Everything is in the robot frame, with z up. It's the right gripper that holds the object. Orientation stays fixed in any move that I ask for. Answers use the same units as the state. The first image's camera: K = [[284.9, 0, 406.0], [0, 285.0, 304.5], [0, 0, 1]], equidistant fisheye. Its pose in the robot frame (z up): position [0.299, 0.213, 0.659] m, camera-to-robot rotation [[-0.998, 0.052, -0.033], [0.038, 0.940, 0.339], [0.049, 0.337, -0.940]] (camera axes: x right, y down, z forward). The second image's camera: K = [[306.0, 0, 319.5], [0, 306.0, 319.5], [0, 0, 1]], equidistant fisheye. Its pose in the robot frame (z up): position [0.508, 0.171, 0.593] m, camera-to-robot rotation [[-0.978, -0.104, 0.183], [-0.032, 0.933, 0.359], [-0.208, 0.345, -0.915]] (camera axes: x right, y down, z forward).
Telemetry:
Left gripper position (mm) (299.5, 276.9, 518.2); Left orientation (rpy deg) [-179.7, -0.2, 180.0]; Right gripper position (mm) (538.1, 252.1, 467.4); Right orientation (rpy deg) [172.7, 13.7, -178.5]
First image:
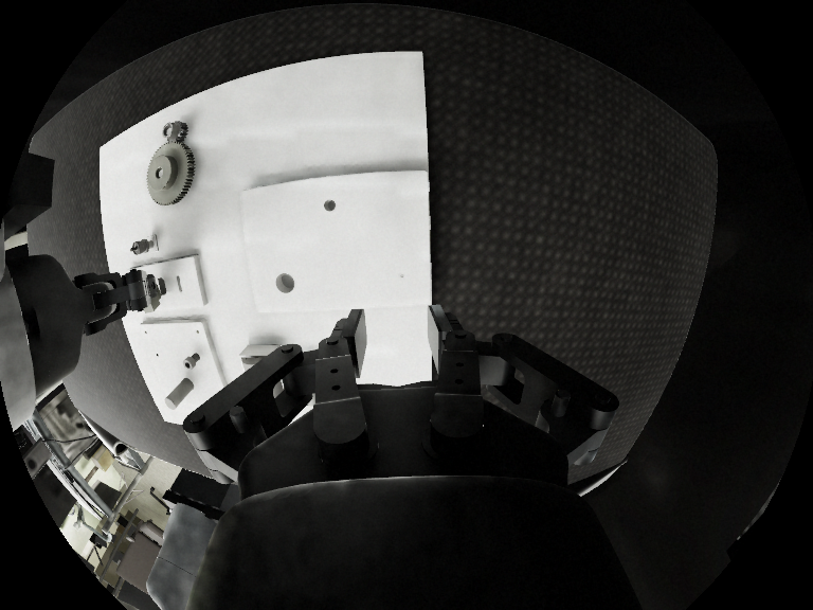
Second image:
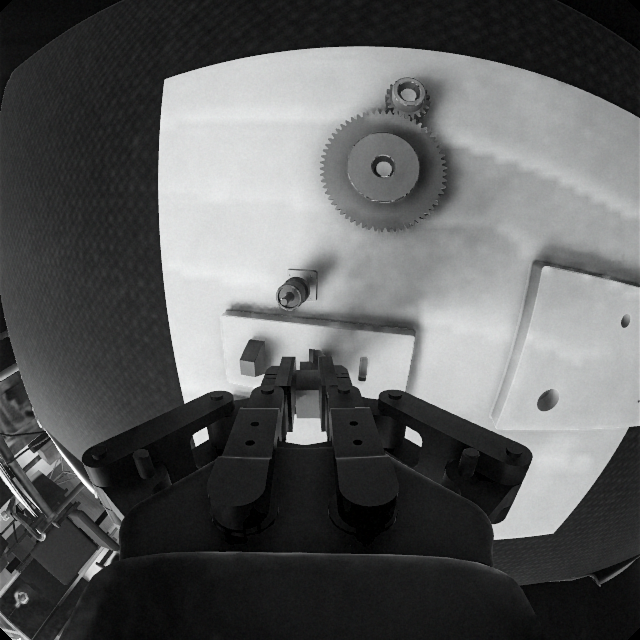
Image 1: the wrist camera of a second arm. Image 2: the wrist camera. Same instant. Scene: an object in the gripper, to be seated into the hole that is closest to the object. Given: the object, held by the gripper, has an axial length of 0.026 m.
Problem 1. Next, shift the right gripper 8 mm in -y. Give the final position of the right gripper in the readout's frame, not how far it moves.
(538.1, 244.1, 467.4)
